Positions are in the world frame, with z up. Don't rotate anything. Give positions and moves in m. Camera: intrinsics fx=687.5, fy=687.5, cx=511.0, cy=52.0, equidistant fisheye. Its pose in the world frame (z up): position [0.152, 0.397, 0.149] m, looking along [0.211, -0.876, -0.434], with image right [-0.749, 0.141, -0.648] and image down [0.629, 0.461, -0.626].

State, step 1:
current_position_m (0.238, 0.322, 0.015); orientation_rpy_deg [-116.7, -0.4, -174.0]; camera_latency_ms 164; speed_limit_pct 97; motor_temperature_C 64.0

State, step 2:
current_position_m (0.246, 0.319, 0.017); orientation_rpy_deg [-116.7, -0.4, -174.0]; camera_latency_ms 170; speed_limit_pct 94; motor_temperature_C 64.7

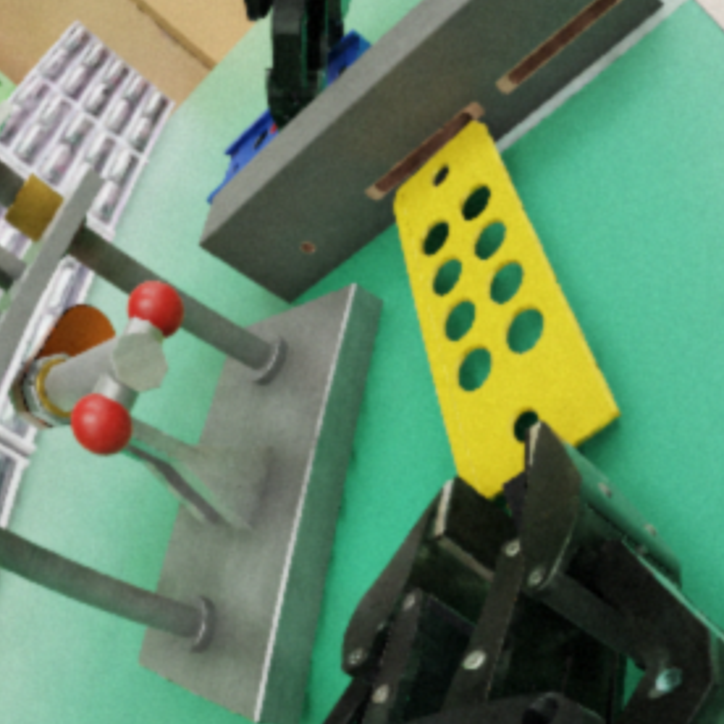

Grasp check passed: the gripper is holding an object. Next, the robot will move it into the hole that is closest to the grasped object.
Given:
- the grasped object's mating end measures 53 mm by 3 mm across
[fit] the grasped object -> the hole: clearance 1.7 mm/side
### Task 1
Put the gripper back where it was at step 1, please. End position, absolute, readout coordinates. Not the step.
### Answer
(0.238, 0.322, 0.015)
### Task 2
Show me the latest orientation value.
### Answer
[-116.7, -0.4, -174.0]
